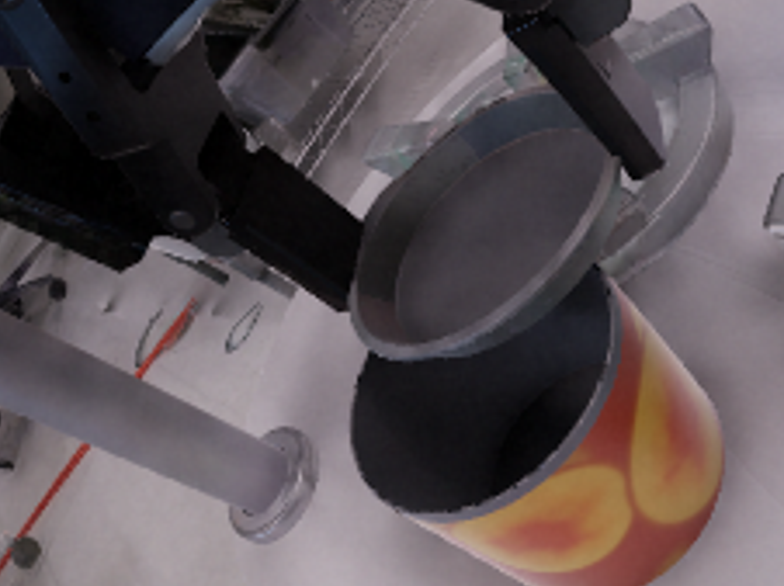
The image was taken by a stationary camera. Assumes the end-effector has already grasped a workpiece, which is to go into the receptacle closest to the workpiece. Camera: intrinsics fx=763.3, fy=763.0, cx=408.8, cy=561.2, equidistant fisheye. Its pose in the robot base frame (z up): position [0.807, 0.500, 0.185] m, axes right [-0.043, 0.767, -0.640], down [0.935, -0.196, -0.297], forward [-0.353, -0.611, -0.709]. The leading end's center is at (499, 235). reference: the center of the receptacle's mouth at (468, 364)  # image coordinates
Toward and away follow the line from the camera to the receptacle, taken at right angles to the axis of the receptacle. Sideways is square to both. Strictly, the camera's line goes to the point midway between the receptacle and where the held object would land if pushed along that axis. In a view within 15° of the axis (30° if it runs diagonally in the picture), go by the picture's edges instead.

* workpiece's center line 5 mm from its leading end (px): (483, 220)
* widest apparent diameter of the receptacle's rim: 311 px
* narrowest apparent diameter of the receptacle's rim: 209 px
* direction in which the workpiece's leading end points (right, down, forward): [0.69, 0.32, 0.65]
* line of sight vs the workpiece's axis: 58°
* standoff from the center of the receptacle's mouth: 6 mm
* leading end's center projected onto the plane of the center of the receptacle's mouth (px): (517, 254)
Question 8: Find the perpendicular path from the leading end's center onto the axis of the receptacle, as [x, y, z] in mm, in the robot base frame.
[22.6, -12.2, 0.0]
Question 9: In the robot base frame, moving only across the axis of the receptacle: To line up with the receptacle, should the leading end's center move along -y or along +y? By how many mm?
12 mm -y
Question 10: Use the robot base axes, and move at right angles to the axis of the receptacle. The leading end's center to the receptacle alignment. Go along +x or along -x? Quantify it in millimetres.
23 mm +x
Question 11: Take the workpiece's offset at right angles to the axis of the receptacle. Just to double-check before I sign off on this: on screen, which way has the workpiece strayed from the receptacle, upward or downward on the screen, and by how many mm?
Upward, 23 mm
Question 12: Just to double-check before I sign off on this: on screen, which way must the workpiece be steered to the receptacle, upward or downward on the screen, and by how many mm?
Downward, 23 mm
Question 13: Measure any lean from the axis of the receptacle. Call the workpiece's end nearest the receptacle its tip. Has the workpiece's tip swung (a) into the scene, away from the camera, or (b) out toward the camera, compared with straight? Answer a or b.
b
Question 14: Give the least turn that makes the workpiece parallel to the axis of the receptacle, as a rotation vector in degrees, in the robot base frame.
[-4, 2, 0]
